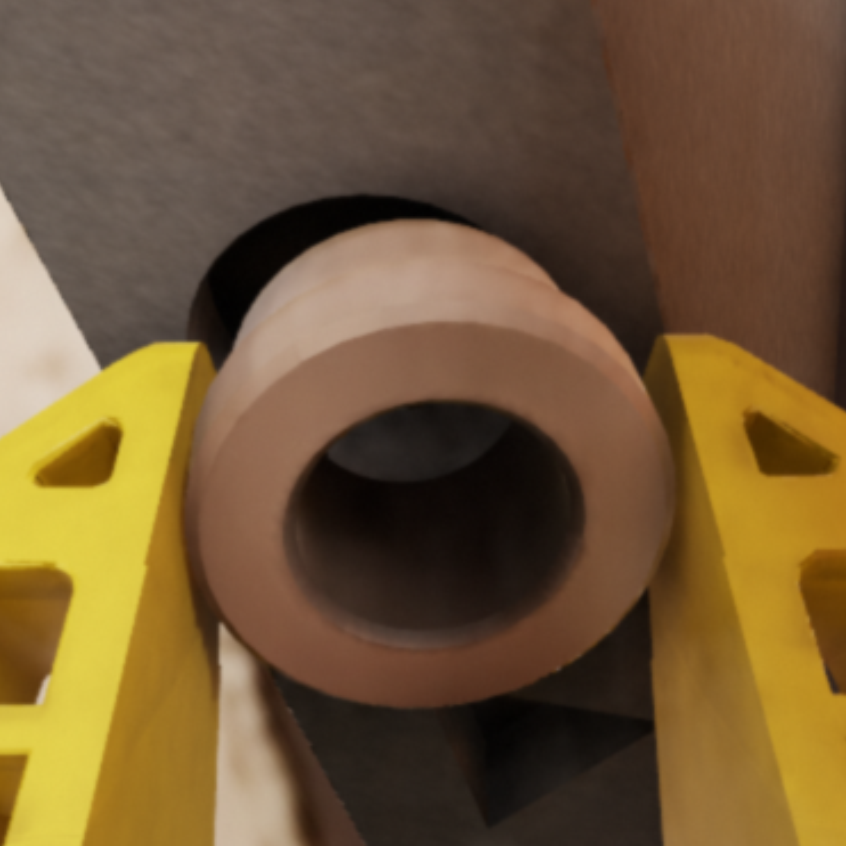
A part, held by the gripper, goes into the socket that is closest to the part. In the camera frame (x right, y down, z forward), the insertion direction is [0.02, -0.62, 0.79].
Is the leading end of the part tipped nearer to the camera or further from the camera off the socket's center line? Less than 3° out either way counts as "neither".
Further

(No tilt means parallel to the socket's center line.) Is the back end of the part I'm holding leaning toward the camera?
Yes.

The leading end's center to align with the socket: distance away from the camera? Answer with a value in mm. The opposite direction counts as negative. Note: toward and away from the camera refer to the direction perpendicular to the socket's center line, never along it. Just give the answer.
3

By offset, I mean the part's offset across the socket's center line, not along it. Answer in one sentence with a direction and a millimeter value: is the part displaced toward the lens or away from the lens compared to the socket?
It is displaced 3 mm toward the lens.

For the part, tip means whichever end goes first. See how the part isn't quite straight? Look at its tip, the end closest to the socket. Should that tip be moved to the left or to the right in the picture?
Right

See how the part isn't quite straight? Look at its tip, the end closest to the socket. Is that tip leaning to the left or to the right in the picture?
Left

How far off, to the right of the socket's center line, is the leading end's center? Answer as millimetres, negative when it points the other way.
3

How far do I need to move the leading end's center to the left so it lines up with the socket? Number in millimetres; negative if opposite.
3

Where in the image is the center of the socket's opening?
(370, 358)

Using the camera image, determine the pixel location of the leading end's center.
(407, 378)

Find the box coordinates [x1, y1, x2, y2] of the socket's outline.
[186, 195, 554, 495]

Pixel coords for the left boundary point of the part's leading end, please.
(228, 377)

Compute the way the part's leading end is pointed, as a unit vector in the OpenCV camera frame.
[-0.10, -0.50, 0.86]

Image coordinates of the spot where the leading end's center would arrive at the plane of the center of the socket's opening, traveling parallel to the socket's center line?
(408, 334)
